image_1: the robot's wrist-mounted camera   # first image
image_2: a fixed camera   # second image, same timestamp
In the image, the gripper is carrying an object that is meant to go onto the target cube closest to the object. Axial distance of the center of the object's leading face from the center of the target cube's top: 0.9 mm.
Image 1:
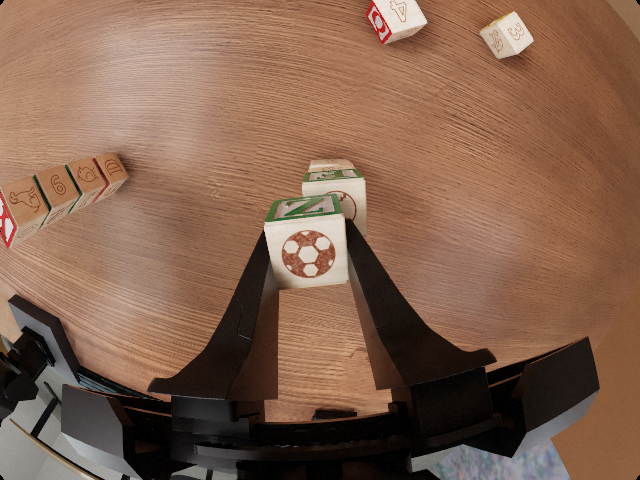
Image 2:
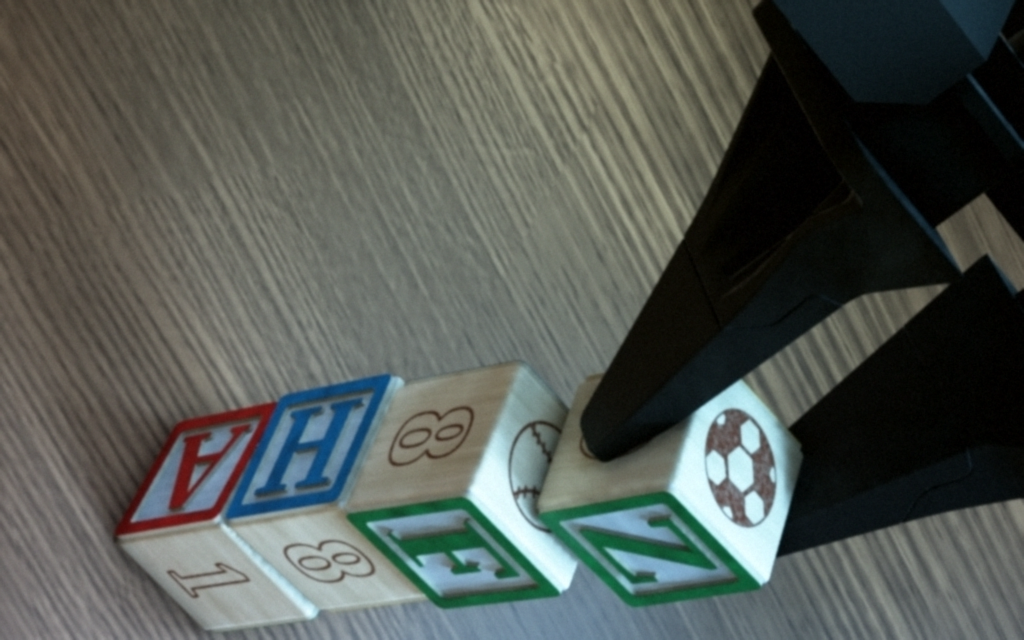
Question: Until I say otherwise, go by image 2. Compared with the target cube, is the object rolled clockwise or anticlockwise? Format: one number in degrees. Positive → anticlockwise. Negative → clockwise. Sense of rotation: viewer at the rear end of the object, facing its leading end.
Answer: +1

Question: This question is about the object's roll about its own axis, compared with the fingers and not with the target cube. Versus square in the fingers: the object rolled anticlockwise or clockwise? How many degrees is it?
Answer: 0°

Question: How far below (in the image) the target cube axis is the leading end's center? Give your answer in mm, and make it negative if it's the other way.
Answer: +4

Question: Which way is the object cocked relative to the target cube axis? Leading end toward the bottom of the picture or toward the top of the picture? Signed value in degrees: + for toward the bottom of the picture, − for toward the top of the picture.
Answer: +1

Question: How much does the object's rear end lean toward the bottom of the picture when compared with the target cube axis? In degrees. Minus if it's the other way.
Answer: -1

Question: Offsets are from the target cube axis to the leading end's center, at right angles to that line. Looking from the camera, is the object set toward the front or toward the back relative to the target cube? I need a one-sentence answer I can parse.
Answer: It is set toward the back.

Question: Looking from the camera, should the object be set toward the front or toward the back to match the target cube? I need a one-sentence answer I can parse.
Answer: It should be set toward the front.
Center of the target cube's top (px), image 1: [336, 210]
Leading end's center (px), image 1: [309, 226]
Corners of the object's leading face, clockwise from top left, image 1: [273, 200], [337, 192], [342, 250], [283, 257]
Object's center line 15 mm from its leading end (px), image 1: [308, 239]
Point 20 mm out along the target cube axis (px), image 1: [339, 225]
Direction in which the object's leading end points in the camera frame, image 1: [-0.02, -0.41, 0.91]
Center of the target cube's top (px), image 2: [546, 476]
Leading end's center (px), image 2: [604, 493]
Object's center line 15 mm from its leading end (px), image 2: [672, 480]
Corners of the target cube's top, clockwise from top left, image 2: [523, 355], [620, 459], [569, 597], [466, 494]
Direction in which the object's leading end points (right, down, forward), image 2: [-0.75, 0.18, 0.63]
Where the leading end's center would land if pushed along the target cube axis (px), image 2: [600, 493]
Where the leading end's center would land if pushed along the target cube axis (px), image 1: [309, 225]
